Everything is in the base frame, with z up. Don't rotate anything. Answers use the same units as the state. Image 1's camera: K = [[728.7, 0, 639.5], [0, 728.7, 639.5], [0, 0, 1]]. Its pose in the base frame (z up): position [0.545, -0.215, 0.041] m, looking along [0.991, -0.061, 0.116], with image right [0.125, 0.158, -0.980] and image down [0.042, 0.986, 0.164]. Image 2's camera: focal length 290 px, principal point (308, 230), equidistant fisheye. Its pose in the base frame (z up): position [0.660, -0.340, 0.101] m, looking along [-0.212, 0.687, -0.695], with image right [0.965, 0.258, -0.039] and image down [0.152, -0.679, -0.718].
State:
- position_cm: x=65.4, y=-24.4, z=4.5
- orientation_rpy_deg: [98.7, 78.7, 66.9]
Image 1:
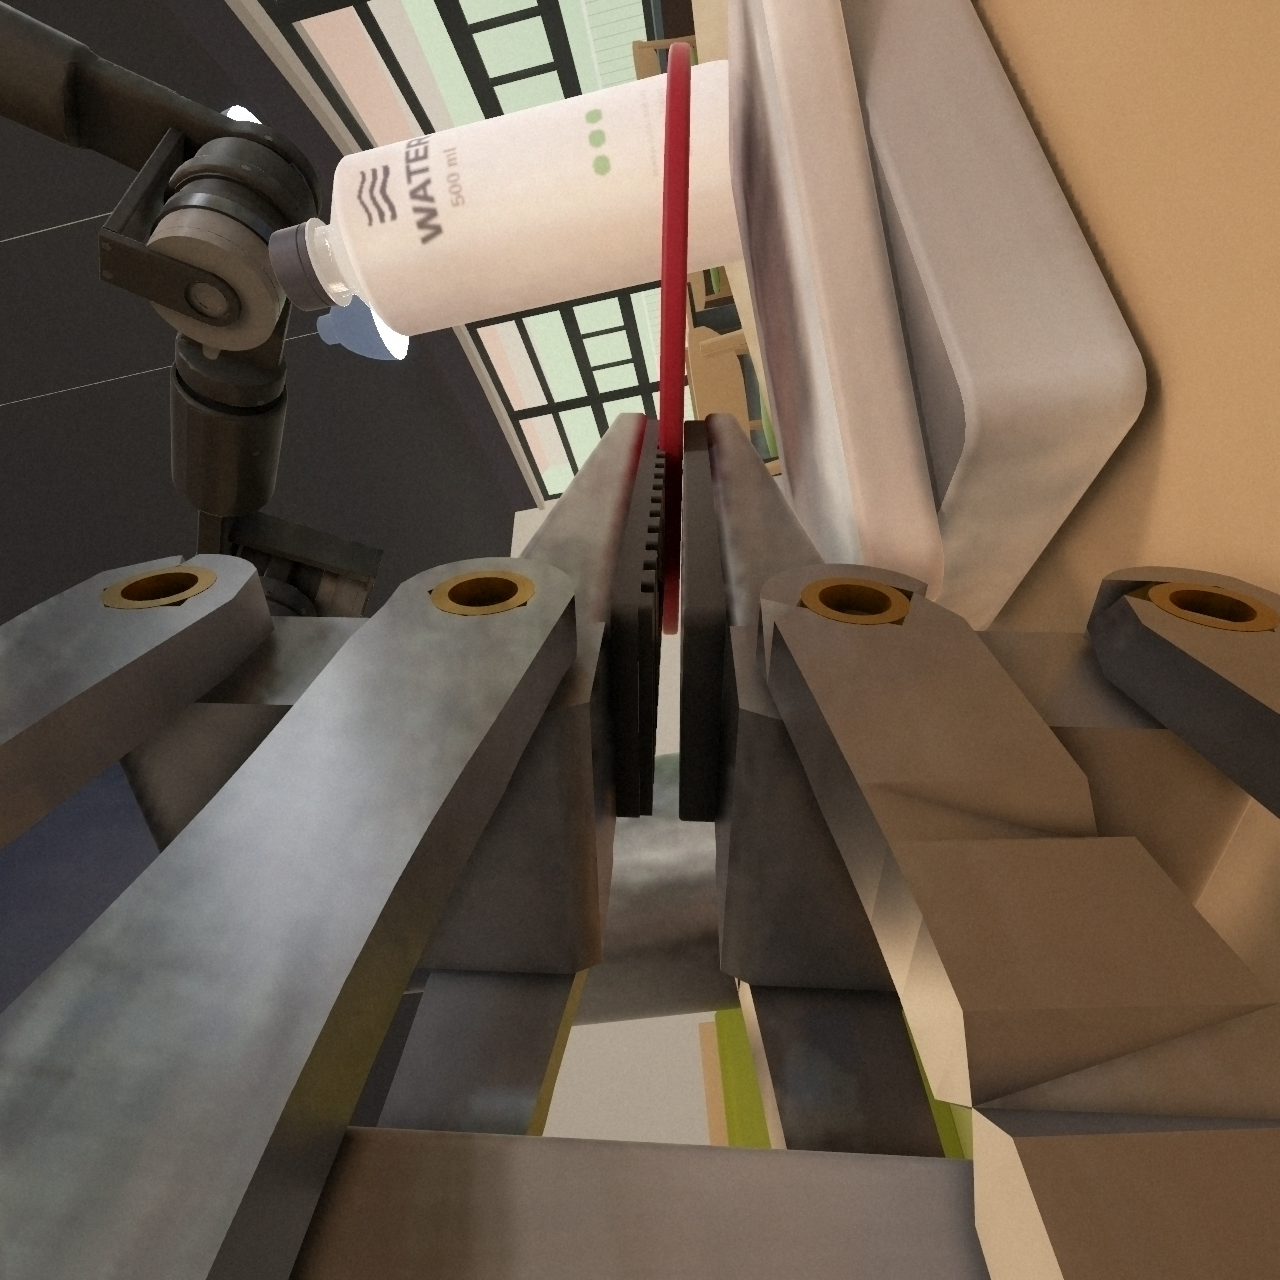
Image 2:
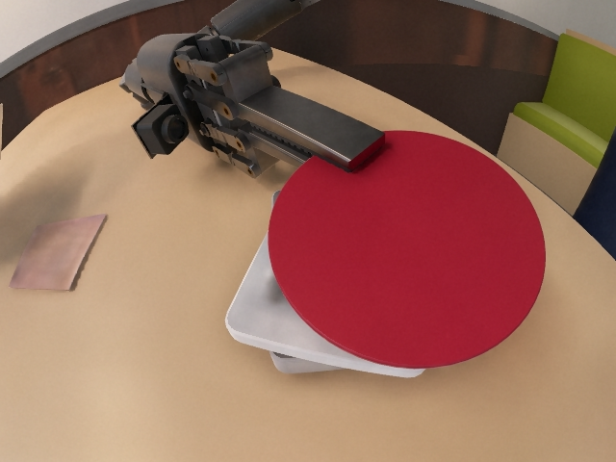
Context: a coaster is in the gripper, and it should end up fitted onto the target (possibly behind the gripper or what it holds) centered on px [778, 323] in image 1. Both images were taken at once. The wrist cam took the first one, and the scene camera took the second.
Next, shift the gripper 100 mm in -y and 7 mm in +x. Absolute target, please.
x=66.1, y=-34.4, z=4.5

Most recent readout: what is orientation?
[98.7, 78.7, 66.9]

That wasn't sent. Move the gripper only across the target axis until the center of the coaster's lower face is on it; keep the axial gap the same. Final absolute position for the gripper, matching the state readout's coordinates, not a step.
x=63.4, y=-24.1, z=4.5
